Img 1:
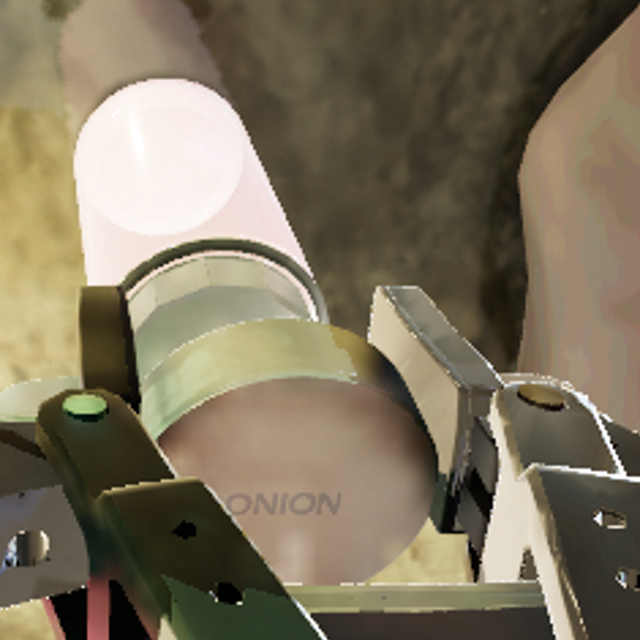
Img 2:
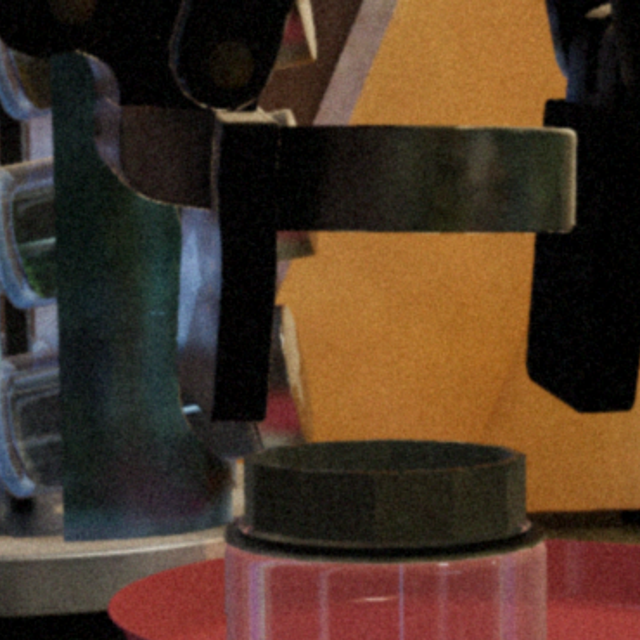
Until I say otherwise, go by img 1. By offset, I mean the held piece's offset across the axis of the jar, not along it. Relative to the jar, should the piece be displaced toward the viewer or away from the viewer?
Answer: Away from the viewer

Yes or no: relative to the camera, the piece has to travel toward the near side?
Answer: No

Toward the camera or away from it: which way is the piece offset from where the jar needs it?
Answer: Toward

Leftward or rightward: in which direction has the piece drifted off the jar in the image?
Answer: Rightward

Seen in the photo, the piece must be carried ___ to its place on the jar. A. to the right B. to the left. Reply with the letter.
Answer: B
